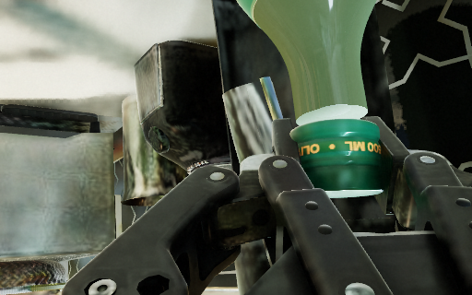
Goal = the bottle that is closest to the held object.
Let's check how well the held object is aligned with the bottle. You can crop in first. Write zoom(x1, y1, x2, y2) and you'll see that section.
zoom(250, 70, 400, 220)
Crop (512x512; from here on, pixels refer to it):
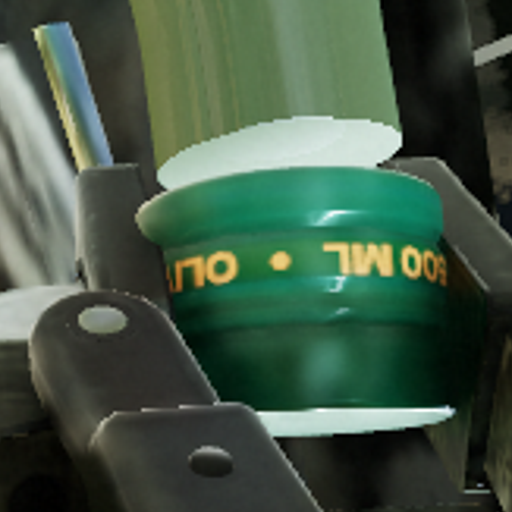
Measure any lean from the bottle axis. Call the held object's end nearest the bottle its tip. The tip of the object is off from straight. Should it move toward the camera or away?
away
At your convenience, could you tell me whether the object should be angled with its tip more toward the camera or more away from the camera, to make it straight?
Away
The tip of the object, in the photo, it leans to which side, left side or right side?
right
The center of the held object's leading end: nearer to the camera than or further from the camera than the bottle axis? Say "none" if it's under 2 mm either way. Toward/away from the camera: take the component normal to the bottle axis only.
none
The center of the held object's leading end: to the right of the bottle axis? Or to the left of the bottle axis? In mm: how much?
Left, 0.1 mm
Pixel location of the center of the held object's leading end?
x=283, y=201
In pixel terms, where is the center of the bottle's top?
x=277, y=160
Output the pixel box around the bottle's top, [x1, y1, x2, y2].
[157, 118, 401, 196]
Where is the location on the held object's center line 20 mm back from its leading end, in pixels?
x=297, y=393
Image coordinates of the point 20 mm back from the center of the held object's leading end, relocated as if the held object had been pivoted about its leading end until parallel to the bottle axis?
x=312, y=391
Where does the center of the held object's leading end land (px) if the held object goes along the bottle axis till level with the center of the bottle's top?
x=277, y=161
